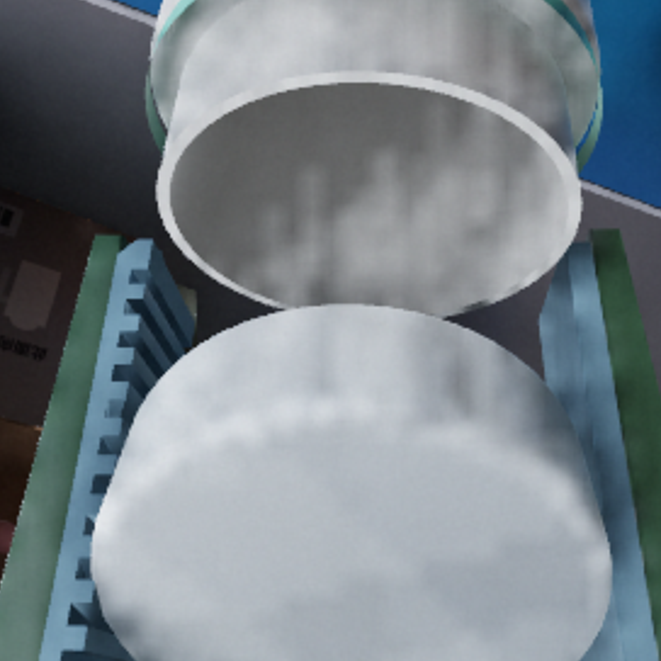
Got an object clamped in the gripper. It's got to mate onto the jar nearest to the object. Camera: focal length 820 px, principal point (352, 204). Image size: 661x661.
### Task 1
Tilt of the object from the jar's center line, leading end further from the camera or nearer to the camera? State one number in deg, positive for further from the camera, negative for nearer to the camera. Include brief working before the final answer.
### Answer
If it were straight, the object would be seen about 72° from end-on
It's seen about 48° from end-on
Its back end leans 72 - 48 = 24° nearer to the camera, so its leading end points further from the camera
Answer: 24

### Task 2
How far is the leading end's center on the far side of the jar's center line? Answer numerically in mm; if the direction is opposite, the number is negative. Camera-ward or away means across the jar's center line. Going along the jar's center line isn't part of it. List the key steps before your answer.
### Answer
Leading end at (353, 479), jar at (367, 222)
Gap along the axis ≈ 18.6 mm
Pushed straight on, it lands at (360, 332)
Its miss has a component of 108.3 px further from the camera
Scale that way ≈ 4.53 px/mm
Offset = 108.3 / 4.53 = 23.9 mm
Answer: 23.9

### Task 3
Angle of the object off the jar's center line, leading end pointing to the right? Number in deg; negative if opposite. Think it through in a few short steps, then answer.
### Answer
Leading end at (353, 479)
10 mm back along its center line: (350, 556)
If it were straight, that would be at (349, 574)
The difference has a component of 0.3 px to the right
At about 9.63 px/mm, that's 0.3 / 9.63 = 0.0 mm
Its back end leans asin(0.0 / 10) = 0° that way
Answer: 0

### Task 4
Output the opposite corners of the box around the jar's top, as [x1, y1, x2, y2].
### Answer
[155, 70, 576, 323]

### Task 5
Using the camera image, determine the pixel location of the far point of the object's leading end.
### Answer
(347, 619)

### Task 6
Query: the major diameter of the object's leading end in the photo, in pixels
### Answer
449

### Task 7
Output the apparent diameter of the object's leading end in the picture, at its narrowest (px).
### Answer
320

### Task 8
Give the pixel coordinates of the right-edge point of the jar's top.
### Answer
(578, 232)

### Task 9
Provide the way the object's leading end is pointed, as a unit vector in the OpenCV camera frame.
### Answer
[0.04, -0.49, 0.87]

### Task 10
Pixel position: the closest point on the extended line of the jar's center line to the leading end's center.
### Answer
(359, 392)
